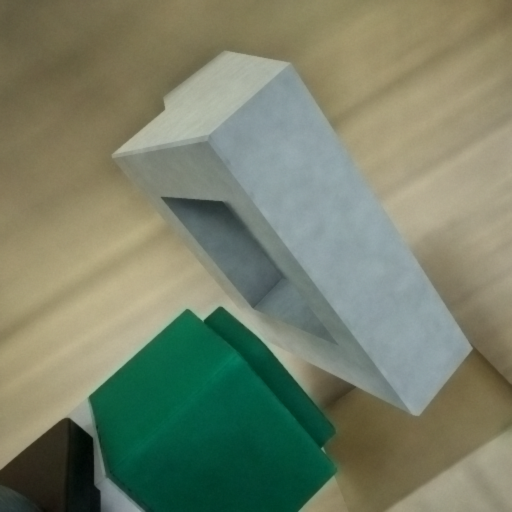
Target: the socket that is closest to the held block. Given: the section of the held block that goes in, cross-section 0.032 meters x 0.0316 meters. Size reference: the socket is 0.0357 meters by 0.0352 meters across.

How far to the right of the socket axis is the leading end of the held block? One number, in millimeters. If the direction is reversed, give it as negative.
18.6

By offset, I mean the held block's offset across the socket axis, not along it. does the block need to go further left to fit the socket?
yes

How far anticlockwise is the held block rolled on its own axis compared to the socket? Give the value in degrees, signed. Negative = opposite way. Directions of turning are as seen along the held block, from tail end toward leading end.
2.1

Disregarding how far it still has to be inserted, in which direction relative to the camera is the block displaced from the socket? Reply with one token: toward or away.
away

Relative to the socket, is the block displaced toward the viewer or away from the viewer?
Away from the viewer

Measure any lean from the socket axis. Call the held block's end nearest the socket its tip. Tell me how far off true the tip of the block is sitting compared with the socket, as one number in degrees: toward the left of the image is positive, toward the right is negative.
-3.8°

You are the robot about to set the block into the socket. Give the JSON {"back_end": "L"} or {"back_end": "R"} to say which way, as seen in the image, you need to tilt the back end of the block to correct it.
{"back_end": "R"}

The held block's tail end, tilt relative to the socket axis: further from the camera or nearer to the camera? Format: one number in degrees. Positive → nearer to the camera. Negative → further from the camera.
-6.0

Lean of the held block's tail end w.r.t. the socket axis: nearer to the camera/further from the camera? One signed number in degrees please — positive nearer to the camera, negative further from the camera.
-6.0

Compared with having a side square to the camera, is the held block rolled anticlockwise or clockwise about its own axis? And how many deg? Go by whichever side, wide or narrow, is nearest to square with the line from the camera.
30.1° clockwise

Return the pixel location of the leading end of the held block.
(275, 365)

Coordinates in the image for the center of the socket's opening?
(243, 265)

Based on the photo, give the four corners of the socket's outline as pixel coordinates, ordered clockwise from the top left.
(160, 196), (227, 200), (339, 346), (253, 309)

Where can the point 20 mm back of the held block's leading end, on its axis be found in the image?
(200, 435)

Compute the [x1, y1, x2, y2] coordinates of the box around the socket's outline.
[160, 196, 339, 346]

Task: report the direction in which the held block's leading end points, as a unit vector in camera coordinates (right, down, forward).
[0.74, -0.65, 0.16]

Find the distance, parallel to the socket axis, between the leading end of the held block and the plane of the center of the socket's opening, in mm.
9.3 mm

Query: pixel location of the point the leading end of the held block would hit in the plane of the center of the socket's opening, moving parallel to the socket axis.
(306, 332)
